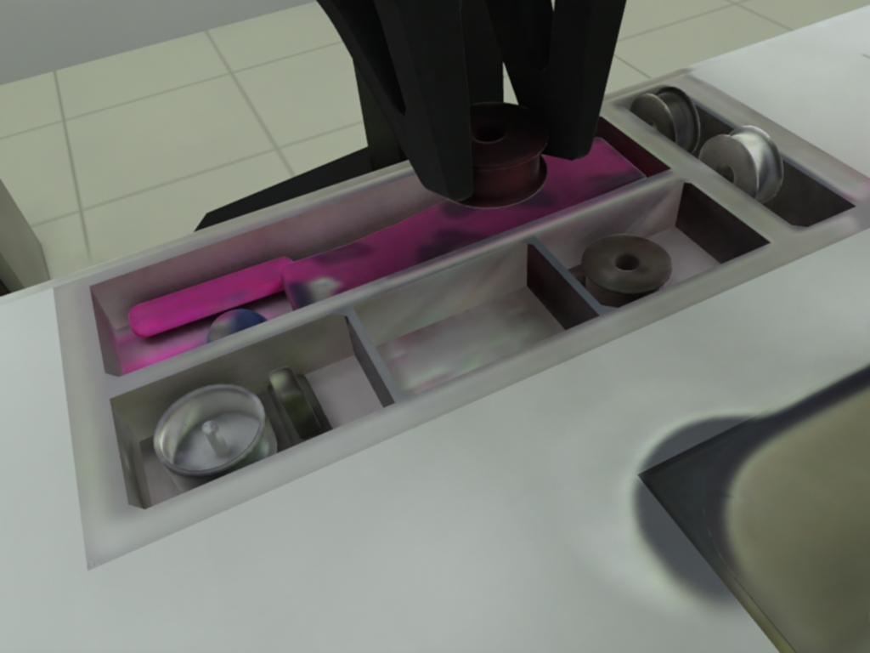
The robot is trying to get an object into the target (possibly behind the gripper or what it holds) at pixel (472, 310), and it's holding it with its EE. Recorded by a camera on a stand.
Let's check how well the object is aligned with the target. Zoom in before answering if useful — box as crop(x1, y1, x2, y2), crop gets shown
crop(170, 90, 690, 610)
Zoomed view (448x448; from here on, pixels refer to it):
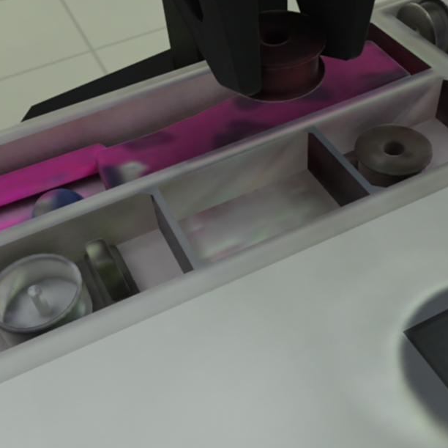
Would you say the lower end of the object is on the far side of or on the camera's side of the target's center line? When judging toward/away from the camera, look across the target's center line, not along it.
Far side
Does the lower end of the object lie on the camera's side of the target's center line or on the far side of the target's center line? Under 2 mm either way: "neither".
Far side
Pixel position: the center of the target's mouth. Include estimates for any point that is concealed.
[260, 190]
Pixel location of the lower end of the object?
[275, 72]
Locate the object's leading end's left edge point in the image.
[226, 75]
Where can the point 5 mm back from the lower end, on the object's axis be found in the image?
[275, 51]
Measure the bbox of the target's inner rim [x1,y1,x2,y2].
[156, 127, 371, 266]
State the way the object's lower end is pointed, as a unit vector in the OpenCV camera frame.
[0.08, 0.68, 0.73]
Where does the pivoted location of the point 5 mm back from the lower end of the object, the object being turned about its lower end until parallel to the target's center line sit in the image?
[274, 51]
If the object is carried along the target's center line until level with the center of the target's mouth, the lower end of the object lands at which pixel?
[279, 180]
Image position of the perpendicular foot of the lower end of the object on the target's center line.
[253, 82]
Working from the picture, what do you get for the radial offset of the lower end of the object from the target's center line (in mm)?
6 mm
